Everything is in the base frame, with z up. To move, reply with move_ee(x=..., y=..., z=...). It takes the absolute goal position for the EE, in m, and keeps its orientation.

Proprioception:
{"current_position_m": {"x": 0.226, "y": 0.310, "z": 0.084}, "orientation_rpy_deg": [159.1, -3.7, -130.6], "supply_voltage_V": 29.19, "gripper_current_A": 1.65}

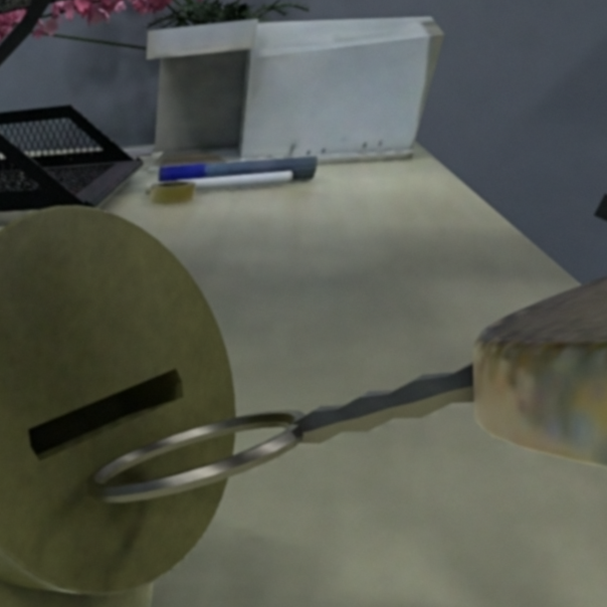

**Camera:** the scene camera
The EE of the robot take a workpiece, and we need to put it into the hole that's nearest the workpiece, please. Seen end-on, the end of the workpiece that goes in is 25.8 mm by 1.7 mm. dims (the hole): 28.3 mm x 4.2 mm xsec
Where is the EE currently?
{"x": 0.226, "y": 0.310, "z": 0.084}
